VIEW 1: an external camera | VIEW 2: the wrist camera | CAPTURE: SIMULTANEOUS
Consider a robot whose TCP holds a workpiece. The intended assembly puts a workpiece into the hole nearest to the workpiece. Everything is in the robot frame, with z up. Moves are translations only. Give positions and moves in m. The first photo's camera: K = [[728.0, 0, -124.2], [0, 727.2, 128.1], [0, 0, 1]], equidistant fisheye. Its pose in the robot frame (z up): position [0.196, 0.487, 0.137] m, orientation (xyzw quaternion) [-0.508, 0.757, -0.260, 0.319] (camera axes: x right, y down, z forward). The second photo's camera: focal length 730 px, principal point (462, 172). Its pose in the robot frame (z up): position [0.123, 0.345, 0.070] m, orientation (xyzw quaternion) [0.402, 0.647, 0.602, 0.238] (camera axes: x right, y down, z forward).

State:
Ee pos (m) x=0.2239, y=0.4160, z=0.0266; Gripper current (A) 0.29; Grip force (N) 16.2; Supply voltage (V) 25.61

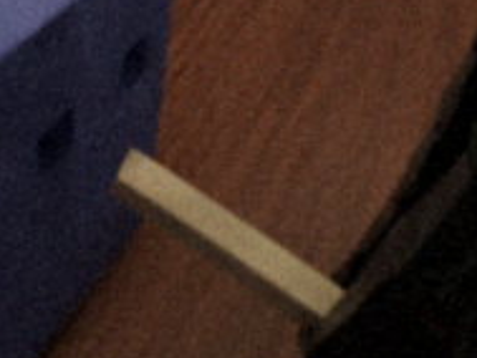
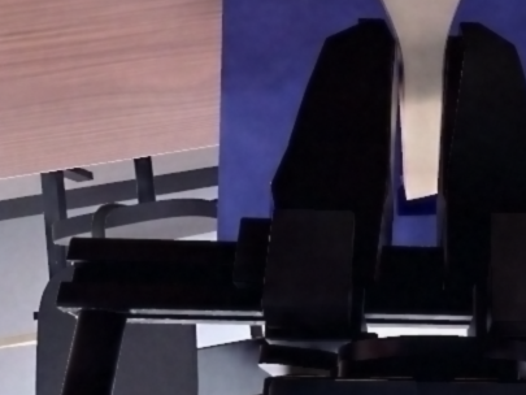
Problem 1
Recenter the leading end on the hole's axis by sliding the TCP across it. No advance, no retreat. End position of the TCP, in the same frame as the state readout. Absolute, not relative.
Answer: x=0.2239, y=0.4159, z=0.0265
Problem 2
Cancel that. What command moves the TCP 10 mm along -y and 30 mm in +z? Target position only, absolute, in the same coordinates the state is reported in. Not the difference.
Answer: x=0.2239, y=0.4060, z=0.0566
